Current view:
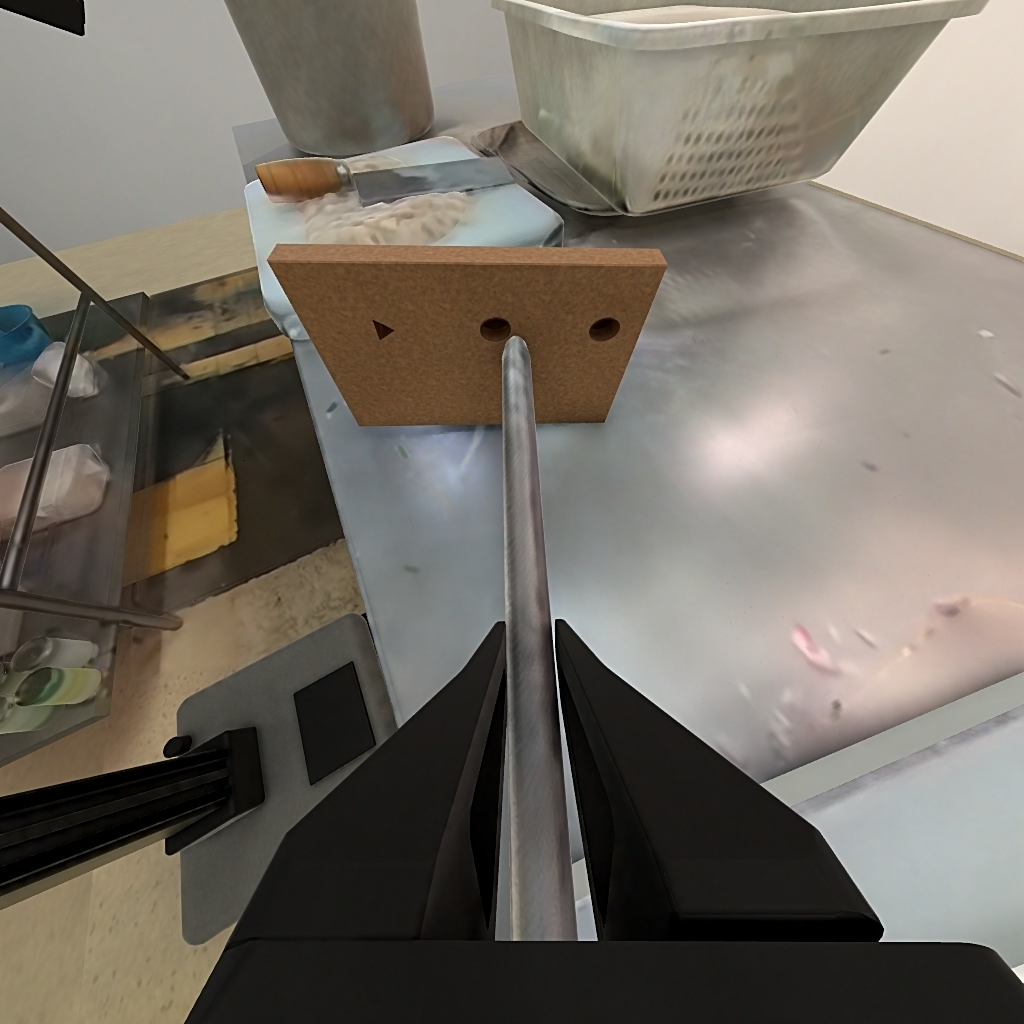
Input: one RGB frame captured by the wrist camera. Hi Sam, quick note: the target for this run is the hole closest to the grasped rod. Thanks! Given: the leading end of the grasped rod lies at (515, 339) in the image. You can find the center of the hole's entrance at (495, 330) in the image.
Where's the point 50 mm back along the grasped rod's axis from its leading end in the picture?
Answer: (519, 413)

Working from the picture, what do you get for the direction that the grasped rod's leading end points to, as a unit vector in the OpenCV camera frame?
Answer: [-0.03, -0.91, 0.40]

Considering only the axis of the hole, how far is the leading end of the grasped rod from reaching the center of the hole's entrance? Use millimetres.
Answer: 17 mm

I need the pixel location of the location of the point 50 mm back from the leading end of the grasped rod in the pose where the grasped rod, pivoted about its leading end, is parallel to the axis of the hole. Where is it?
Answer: (521, 407)

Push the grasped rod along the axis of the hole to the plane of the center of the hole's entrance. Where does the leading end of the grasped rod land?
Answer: (513, 320)

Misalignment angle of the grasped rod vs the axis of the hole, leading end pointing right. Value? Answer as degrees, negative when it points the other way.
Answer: 1

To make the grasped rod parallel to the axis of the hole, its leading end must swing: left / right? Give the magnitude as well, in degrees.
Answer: Left, 1 degree

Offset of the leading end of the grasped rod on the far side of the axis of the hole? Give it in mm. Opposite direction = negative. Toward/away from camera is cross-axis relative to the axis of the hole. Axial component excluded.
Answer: -5

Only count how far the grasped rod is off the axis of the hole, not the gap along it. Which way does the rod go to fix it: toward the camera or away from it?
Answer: Away from the camera, 5 mm.

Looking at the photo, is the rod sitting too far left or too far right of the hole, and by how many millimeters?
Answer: Too far right, 11 mm

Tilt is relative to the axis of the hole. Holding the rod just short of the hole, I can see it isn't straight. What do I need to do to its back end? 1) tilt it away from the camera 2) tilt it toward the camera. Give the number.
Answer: 2
